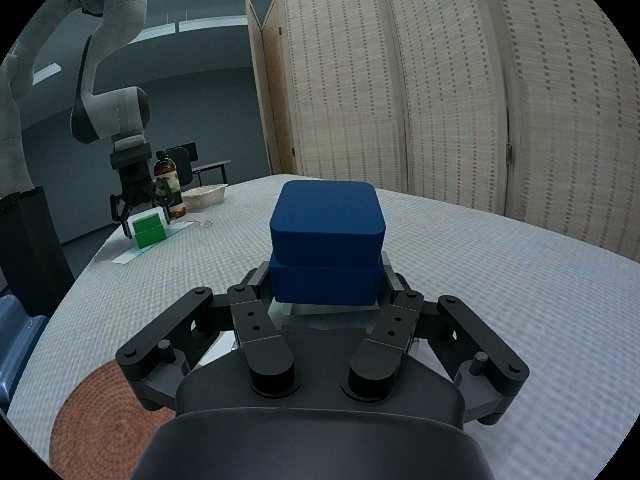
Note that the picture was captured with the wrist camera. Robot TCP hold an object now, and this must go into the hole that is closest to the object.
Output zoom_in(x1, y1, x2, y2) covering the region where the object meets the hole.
zoom_in(240, 140, 430, 330)
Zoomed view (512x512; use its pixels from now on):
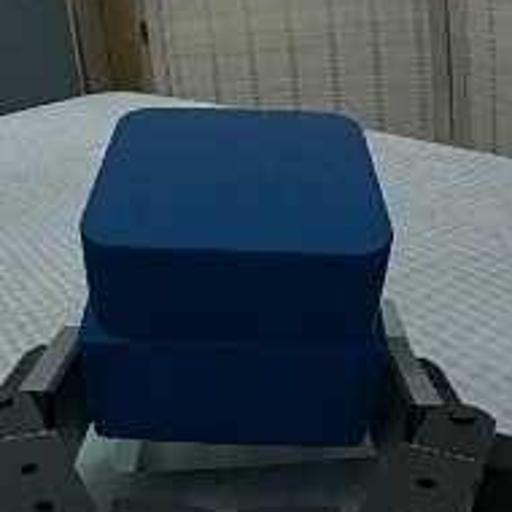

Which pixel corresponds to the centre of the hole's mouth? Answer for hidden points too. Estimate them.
(252, 386)

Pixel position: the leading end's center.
(232, 347)

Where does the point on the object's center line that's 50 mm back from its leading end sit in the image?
(237, 183)

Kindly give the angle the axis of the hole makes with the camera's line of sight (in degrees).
57°

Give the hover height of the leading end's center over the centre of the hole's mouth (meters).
0.0137 m

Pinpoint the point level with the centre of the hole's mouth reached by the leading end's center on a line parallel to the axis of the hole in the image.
(238, 390)

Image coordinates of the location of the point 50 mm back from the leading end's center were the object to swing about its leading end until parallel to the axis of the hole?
(209, 162)

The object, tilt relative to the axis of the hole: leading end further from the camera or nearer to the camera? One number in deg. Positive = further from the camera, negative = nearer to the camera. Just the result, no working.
16

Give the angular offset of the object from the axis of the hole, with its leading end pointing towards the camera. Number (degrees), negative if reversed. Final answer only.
-16

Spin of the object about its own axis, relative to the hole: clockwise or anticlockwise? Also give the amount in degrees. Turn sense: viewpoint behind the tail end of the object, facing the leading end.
0°

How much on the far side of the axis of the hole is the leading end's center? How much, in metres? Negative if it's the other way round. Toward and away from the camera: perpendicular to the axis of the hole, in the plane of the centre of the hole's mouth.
-0.0013
